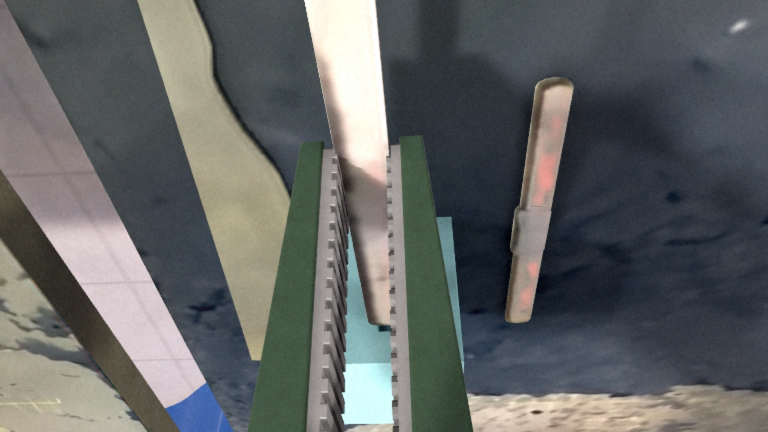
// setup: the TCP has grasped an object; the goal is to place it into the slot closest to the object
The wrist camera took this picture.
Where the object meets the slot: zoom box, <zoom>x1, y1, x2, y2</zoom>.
<zoom>340, 230, 460, 350</zoom>
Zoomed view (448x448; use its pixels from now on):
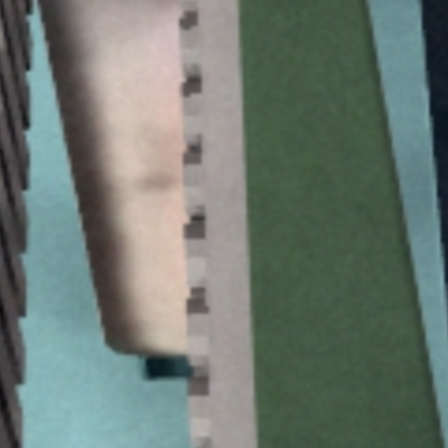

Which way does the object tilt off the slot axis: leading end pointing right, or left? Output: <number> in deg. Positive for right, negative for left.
1

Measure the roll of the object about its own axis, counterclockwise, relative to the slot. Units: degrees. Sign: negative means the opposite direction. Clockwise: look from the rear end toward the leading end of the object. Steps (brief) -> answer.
Across its leading end, its midline runs from (117, 354) to (231, 345)
Matched to the slot, that would run from (117, 351) to (231, 348)
So it's rolled about 3° counterclockwise
Answer: 3

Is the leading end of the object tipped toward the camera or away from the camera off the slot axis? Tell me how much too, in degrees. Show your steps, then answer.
If it were straight, the object would be seen about 34° from end-on
It's seen about 27° from end-on
Its rear end leans 34 - 27 = 7° toward the camera, so its leading end points away from the camera
Answer: 7° away

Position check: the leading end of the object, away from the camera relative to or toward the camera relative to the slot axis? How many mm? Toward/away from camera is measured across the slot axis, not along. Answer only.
0.5 mm away
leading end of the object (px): (174, 349)
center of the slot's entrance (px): (213, 363)
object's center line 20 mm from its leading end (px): (157, 233)
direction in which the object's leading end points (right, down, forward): [0.07, 0.59, 0.80]
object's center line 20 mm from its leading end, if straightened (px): (159, 204)
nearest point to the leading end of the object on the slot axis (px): (212, 351)
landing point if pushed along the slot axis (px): (175, 362)
